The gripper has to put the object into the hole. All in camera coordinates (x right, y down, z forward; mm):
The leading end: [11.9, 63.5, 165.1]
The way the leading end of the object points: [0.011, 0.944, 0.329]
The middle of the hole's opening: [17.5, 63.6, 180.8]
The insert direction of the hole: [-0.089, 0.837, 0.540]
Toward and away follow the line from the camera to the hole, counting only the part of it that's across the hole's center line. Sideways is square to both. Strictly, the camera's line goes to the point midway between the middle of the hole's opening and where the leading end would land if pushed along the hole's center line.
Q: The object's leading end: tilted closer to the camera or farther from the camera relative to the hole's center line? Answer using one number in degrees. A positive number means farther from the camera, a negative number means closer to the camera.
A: -12

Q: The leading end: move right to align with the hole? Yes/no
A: Yes

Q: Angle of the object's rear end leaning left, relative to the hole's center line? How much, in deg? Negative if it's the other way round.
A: +9

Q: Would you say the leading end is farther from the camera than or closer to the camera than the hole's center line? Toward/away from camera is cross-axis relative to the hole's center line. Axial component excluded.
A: Closer
